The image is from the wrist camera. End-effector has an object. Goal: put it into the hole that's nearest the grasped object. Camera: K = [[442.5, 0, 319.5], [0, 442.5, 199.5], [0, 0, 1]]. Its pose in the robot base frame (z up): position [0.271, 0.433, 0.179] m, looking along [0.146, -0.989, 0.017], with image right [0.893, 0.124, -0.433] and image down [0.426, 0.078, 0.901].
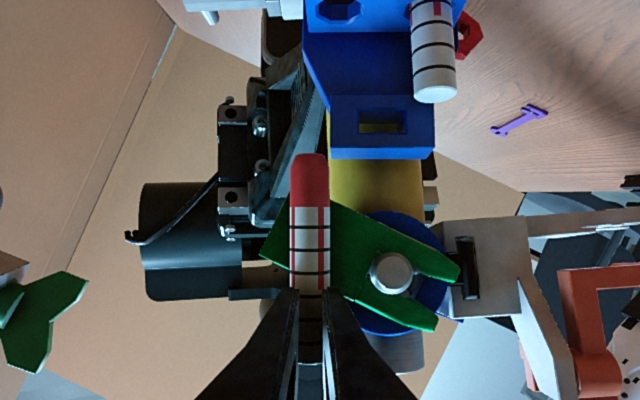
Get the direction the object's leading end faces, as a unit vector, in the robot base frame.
[-0.42, -0.11, -0.90]
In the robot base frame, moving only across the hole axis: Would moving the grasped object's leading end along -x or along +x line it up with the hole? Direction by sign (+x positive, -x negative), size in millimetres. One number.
+4.8
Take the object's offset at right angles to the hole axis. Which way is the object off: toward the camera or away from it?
Away from the camera, 6.3 mm.
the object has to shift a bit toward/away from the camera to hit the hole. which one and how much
toward, 6.3 mm
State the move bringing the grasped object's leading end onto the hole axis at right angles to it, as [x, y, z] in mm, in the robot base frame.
[4.8, 7.0, -3.9]
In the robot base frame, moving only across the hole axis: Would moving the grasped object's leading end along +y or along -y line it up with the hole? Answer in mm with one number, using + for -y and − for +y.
-7.0
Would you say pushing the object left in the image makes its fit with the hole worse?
Yes
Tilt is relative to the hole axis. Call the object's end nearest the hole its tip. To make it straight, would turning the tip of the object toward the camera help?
No
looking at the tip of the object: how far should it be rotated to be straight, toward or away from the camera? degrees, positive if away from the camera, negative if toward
+6°
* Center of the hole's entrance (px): [339, 10]
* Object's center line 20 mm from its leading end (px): [309, 242]
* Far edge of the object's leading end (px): [310, 157]
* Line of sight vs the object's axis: 82°
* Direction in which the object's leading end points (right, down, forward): [0.00, -1.00, 0.04]
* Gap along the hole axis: 31.6 mm
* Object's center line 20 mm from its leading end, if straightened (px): [309, 242]
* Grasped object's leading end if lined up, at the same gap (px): [340, 147]
